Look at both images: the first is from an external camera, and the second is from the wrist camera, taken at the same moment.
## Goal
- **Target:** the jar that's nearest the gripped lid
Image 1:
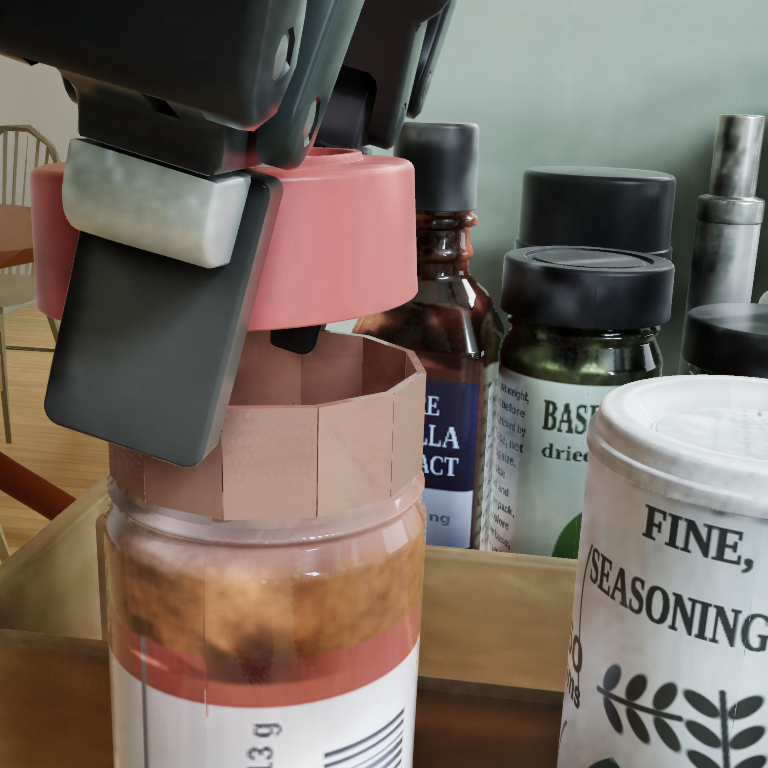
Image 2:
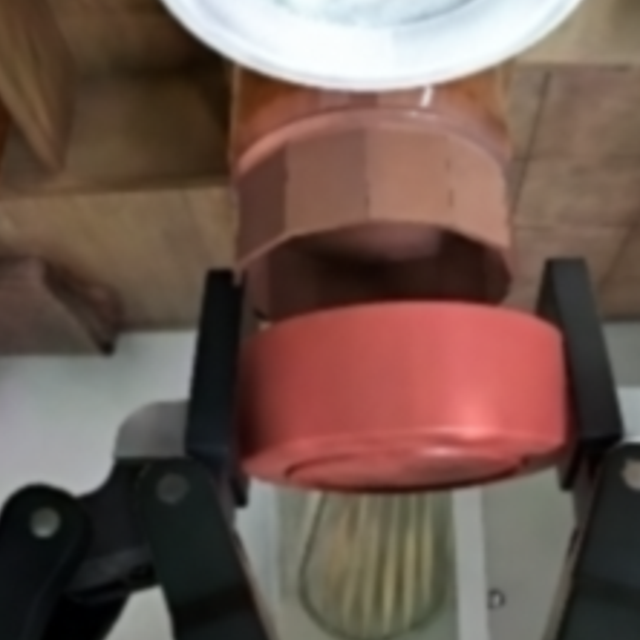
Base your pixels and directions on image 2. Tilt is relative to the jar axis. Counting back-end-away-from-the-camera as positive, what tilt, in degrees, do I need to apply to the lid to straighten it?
-2 degrees
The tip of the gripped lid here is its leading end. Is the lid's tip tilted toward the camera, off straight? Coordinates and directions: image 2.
Yes.
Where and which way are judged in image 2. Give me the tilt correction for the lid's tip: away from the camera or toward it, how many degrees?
Away from the camera, 2°
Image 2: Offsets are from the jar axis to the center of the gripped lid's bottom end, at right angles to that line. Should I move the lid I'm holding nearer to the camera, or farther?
I should move it nearer.
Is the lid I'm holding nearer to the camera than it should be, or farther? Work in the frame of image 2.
It's farther than it should be.
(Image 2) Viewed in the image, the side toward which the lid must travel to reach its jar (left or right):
Left
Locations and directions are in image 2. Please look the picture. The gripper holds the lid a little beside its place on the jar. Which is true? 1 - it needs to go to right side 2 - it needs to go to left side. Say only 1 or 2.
2
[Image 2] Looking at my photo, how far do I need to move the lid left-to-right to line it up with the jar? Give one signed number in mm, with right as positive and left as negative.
-3.7 mm
